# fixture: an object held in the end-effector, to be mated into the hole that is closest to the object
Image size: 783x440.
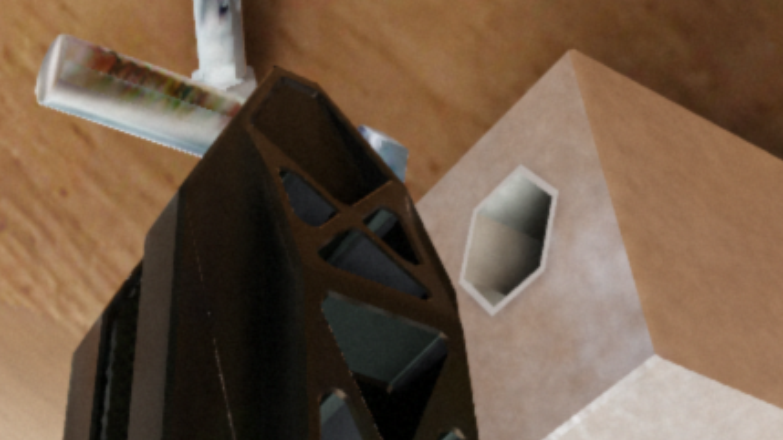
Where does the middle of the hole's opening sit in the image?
x=506, y=238
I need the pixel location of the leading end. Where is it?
x=381, y=181
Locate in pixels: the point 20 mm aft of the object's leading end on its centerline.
x=230, y=129
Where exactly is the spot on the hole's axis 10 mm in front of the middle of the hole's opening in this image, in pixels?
x=441, y=209
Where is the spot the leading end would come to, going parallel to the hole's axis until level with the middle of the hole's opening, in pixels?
x=515, y=241
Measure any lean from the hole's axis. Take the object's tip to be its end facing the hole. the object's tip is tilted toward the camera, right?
no
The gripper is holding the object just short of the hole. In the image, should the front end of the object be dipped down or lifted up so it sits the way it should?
down
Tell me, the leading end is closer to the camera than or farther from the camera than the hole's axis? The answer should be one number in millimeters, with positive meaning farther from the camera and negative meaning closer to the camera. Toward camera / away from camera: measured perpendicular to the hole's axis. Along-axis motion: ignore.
-1.9
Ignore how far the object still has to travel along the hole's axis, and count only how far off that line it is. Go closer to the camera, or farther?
Farther.
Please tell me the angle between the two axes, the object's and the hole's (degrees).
6
